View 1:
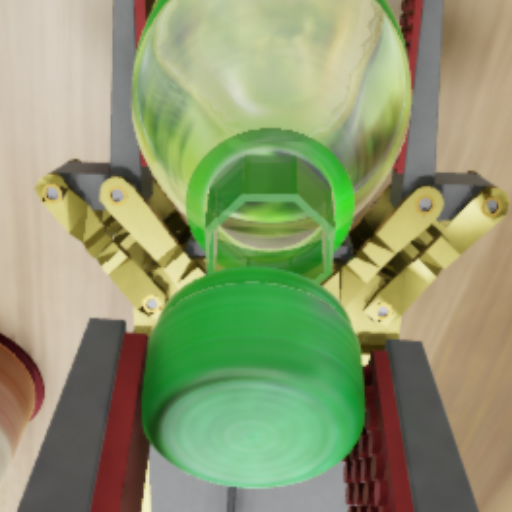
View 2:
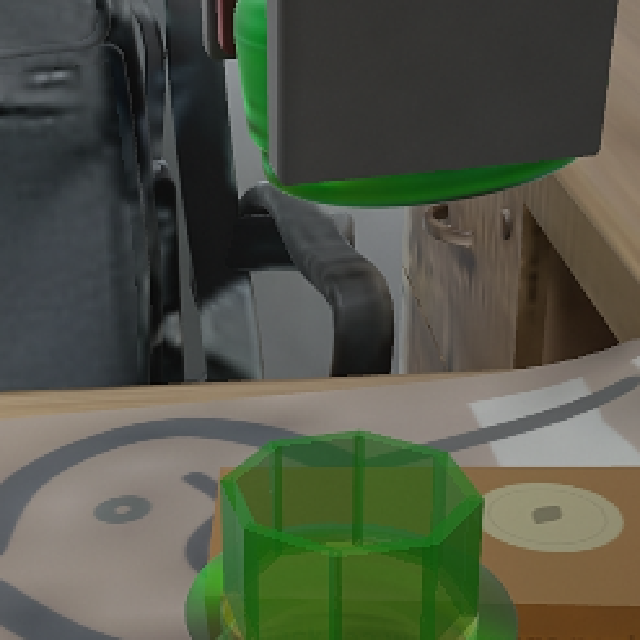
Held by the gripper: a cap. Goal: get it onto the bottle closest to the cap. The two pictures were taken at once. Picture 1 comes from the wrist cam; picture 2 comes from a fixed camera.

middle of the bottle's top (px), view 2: (348, 489)
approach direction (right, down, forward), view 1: [0.02, -0.73, 0.69]
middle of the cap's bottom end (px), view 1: (254, 339)
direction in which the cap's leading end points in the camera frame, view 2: [0.22, 0.88, 0.43]
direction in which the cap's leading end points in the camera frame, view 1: [0.02, -0.80, 0.60]
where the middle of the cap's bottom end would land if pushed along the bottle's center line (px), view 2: (415, 469)
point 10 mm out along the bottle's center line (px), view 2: (349, 396)
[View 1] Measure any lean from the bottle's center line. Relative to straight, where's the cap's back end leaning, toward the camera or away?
It's leaning away from the camera.
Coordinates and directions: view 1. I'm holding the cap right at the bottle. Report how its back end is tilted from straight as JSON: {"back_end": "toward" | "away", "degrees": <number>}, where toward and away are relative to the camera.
{"back_end": "away", "degrees": 6}
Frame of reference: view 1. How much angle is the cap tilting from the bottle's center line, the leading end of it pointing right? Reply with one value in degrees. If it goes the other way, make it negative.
0
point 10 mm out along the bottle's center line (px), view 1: (269, 285)
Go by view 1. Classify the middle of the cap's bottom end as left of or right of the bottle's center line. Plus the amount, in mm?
left, 2 mm
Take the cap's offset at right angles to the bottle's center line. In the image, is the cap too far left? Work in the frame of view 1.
Yes
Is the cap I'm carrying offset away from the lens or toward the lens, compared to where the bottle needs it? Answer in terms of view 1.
It's offset toward the lens.
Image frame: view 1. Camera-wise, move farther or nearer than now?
Farther
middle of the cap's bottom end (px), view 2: (425, 149)
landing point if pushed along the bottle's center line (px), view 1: (257, 216)
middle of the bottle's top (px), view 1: (269, 252)
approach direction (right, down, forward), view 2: [0.11, 0.89, 0.44]
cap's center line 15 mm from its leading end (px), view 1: (251, 423)
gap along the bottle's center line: 33 mm
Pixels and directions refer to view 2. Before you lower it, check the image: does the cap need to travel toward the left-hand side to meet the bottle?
Yes
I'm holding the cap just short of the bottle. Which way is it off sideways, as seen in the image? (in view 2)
Right.
